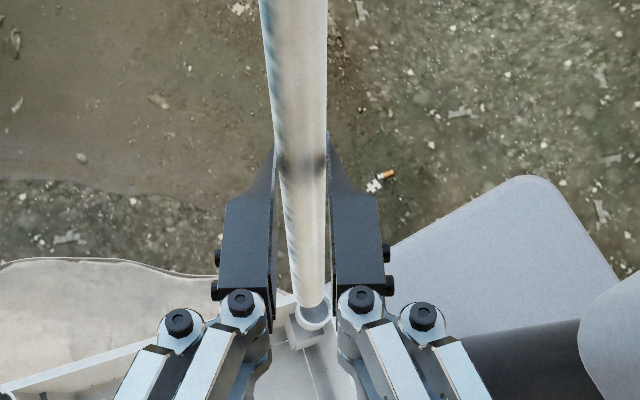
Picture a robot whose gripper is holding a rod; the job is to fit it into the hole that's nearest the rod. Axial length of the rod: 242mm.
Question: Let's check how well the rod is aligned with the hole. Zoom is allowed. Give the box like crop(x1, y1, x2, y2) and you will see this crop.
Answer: crop(260, 250, 360, 350)
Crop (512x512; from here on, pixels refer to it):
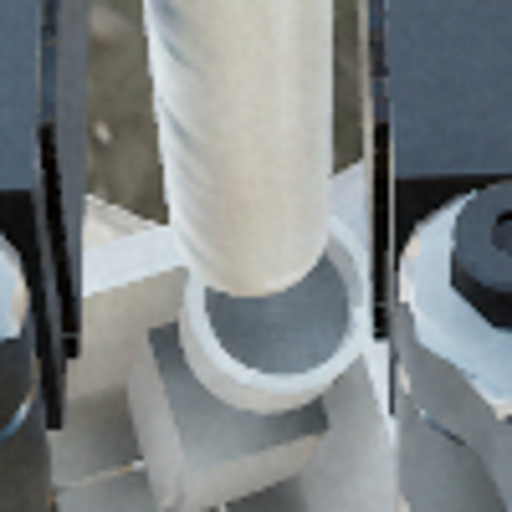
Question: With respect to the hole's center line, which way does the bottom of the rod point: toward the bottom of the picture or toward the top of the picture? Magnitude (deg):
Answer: 13° down
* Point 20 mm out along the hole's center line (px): [295, 276]
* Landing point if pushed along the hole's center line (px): [240, 246]
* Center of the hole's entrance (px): [283, 296]
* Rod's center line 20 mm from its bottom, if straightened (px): [261, 194]
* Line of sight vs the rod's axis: 19°
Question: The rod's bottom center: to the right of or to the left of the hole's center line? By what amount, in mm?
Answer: 4 mm left
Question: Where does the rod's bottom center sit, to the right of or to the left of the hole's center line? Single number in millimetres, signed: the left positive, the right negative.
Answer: 4
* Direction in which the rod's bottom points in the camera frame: [0.00, 0.46, 0.89]
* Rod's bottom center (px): [250, 221]
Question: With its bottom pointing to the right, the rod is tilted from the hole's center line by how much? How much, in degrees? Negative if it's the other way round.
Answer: 4
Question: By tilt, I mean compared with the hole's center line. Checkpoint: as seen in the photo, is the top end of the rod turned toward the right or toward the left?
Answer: left
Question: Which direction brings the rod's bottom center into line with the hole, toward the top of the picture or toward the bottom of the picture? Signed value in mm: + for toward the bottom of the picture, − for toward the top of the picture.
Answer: 5
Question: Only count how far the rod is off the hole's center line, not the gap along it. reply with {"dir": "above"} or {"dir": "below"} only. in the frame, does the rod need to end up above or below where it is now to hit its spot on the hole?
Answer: {"dir": "below"}
